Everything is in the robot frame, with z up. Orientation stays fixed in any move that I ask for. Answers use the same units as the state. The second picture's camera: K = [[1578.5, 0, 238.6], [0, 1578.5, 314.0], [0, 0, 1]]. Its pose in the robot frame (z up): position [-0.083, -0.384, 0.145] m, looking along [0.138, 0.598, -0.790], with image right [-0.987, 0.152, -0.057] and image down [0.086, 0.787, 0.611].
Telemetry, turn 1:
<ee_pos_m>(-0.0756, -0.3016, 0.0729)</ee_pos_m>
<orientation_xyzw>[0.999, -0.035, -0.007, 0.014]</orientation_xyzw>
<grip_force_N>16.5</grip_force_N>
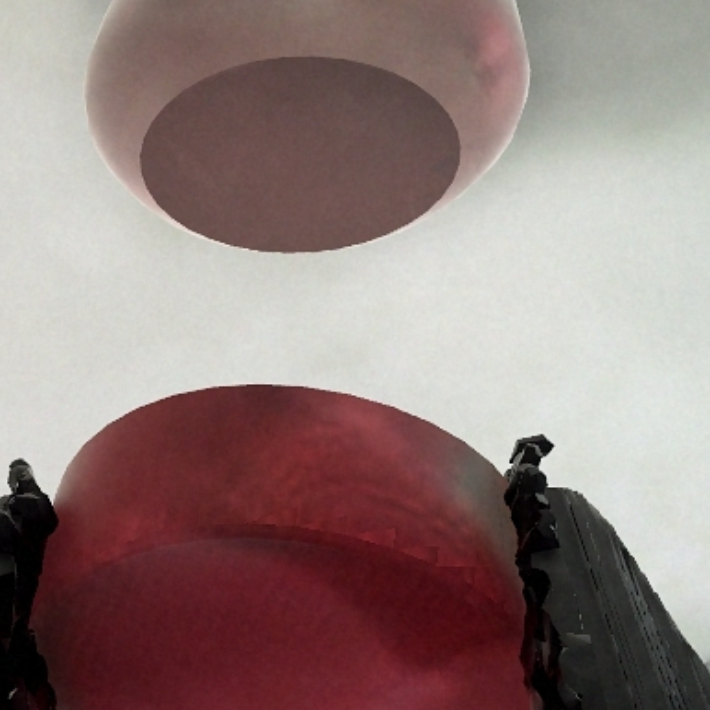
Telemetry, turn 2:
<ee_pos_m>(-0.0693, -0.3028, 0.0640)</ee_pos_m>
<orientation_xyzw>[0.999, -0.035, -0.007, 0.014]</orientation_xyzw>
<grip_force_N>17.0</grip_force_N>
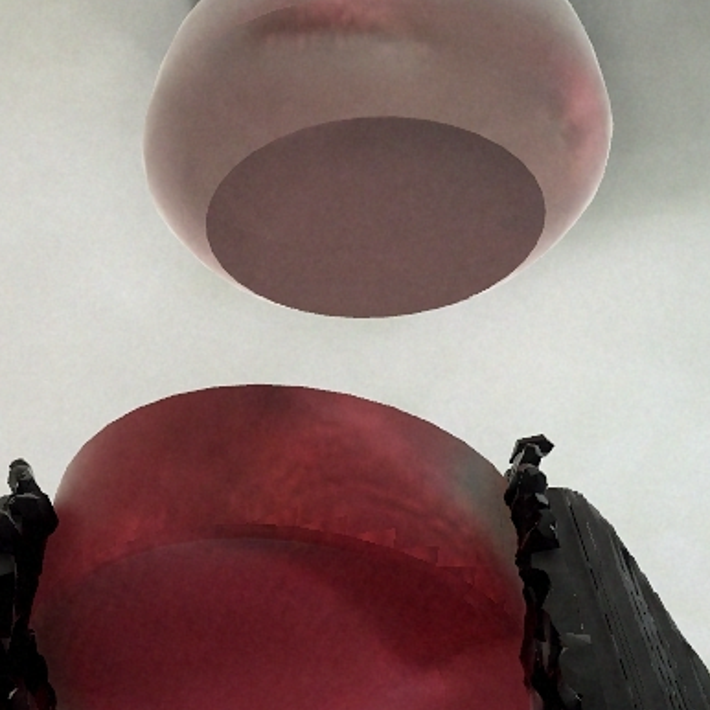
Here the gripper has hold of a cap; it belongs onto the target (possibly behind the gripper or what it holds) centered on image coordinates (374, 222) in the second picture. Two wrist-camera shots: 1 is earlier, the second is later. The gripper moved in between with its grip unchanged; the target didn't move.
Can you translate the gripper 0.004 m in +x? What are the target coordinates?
(-0.0653, -0.3028, 0.0640)
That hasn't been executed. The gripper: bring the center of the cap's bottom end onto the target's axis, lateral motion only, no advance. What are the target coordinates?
(-0.0765, -0.3106, 0.0640)
